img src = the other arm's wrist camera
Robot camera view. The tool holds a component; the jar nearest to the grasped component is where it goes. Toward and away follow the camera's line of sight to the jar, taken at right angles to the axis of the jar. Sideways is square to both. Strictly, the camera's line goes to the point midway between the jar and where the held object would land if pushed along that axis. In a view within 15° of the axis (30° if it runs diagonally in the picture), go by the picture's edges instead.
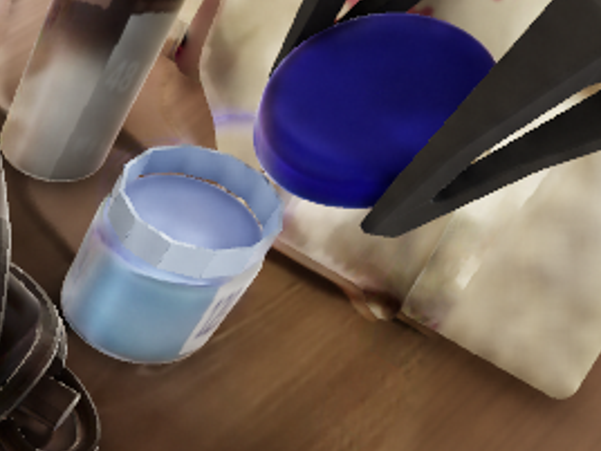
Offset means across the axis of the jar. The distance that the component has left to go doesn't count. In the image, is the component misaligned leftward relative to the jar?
No

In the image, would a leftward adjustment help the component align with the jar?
Yes

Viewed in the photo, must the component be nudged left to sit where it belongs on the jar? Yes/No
Yes

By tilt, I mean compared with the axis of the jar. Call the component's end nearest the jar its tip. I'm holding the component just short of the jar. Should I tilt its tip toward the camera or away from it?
Toward the camera.

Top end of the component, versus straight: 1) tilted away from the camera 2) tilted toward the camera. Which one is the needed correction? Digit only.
1

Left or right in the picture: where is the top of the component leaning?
Left
